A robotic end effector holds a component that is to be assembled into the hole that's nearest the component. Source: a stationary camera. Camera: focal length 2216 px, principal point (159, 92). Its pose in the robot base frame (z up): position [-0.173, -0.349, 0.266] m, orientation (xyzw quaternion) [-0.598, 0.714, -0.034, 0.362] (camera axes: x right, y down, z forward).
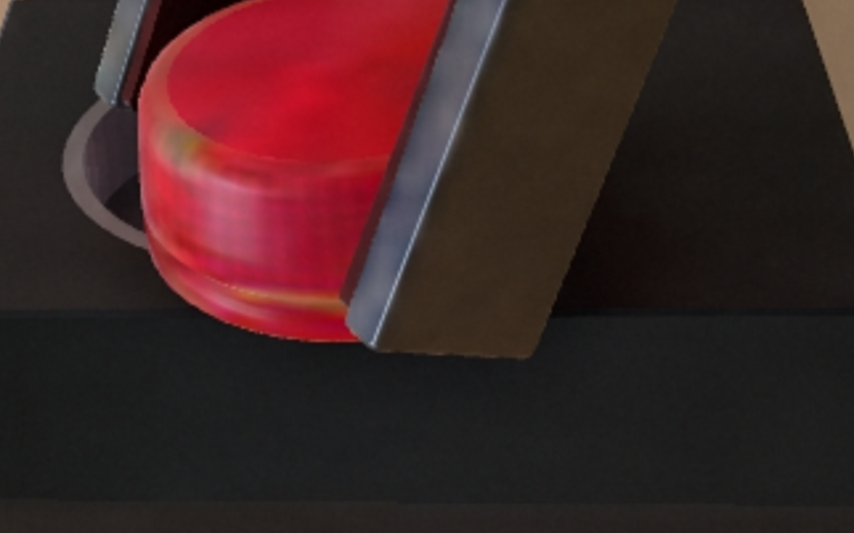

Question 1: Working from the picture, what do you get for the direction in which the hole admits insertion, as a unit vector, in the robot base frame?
[-0.46, 0.37, -0.81]
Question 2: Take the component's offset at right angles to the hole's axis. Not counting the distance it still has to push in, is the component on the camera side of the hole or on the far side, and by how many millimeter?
On the camera side, 16.5 mm.
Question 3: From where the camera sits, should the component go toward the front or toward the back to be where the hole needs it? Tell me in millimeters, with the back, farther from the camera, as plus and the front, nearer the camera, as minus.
+16.5 mm
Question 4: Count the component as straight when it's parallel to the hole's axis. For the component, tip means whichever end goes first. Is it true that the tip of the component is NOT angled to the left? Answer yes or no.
yes
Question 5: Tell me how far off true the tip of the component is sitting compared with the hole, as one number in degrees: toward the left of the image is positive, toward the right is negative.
-3°
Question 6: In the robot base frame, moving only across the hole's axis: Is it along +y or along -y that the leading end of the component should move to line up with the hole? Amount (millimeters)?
+y, 9.0 mm
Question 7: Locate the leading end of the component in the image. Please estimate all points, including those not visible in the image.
(355, 218)
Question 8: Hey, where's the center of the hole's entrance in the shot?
(284, 145)
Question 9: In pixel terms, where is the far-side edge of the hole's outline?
(282, 51)
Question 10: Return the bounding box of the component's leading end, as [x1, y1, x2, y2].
[148, 110, 568, 344]
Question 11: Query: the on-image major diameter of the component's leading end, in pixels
421 px
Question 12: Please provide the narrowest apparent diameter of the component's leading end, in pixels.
231 px
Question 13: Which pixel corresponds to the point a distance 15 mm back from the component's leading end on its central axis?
(343, 87)
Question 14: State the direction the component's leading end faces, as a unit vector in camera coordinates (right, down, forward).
[0.12, 0.86, 0.49]
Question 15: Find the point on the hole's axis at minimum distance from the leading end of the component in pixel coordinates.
(284, 137)
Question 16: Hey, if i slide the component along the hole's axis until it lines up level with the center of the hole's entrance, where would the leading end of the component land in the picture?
(355, 227)
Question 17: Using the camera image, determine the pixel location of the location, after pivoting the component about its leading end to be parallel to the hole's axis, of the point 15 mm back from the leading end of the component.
(350, 85)
